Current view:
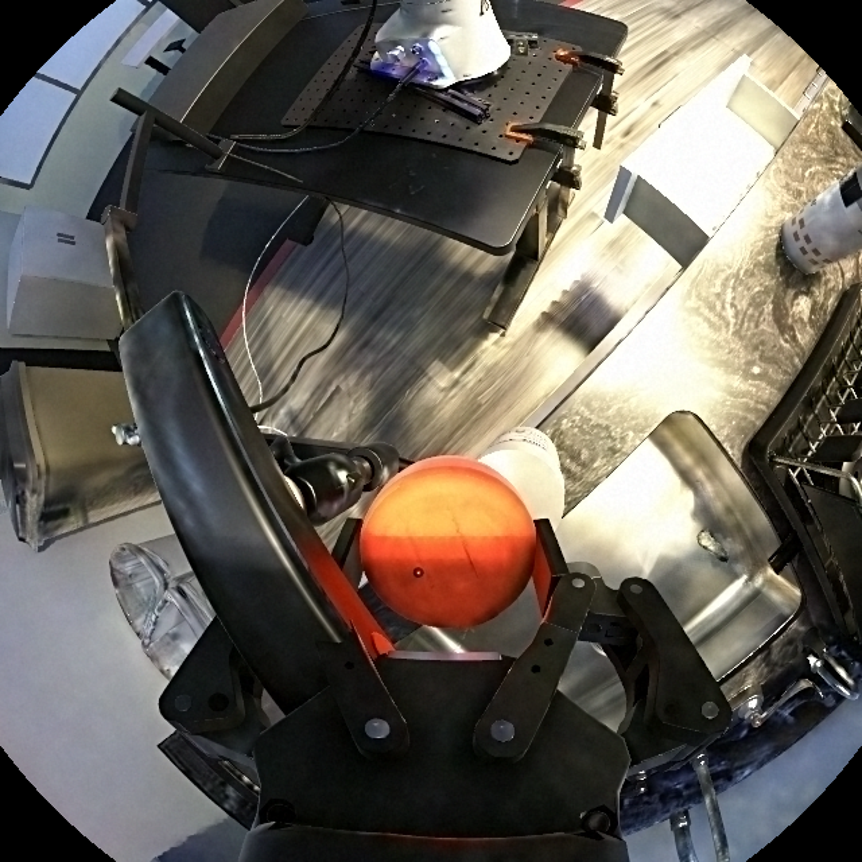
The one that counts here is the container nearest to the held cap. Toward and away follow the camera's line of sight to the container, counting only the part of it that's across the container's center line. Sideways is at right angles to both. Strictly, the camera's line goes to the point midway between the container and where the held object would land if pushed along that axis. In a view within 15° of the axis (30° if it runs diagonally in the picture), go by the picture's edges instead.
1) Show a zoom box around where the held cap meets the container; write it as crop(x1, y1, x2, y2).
crop(340, 330, 640, 630)
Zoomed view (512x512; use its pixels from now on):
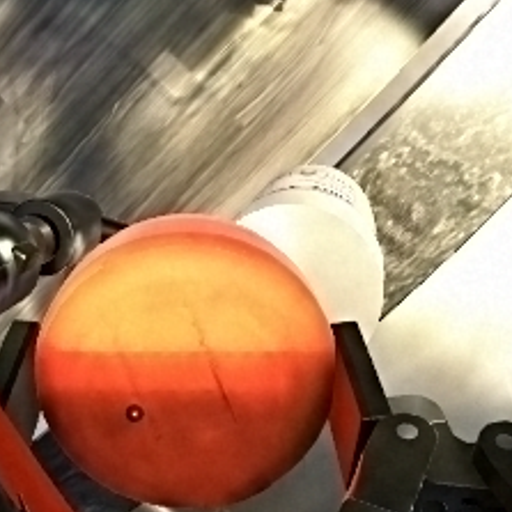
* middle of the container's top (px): [291, 296]
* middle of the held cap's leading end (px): [187, 341]
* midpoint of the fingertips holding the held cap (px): [185, 336]
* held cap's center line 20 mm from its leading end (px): [185, 370]
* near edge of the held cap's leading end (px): [238, 222]
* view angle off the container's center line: 17°
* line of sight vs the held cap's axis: 21°
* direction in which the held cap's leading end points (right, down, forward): [0.07, -0.10, 0.99]

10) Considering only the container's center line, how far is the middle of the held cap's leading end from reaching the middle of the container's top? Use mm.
Can't tell exactly at this size: probably 44 to 67 mm. A closer look would help.
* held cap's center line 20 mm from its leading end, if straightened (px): [168, 368]
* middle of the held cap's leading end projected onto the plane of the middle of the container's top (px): [224, 288]

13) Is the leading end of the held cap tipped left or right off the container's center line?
left
